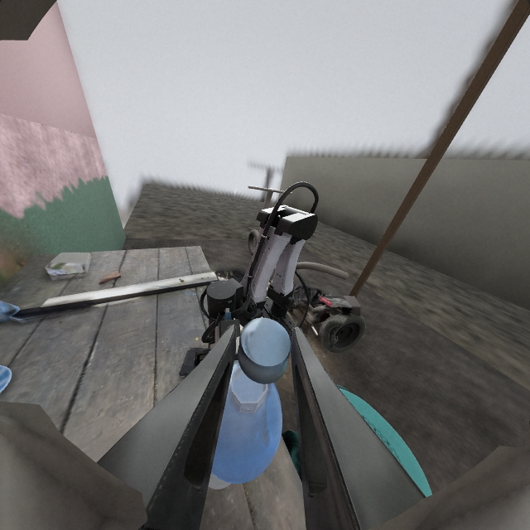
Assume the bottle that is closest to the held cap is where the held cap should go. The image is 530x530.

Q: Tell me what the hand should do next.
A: Tilt the held cap's upper end 7.3° away from the camera, pivoting on its lower end. Shift the held cap 4 mm left and 4 mm toward the camera. Then slide it straight on.
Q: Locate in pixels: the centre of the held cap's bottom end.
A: (263, 354)
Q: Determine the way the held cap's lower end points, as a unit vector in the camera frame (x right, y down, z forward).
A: [-0.15, 0.79, 0.60]
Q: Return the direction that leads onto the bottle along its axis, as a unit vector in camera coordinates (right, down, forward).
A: [-0.17, 0.85, 0.49]
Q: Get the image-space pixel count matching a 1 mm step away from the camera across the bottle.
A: 1.5
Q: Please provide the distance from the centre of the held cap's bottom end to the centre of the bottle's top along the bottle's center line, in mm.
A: 30 mm
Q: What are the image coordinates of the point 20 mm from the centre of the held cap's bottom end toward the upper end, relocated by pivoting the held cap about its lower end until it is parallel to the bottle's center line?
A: (268, 335)
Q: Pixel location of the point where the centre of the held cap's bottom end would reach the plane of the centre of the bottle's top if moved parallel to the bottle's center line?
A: (256, 376)
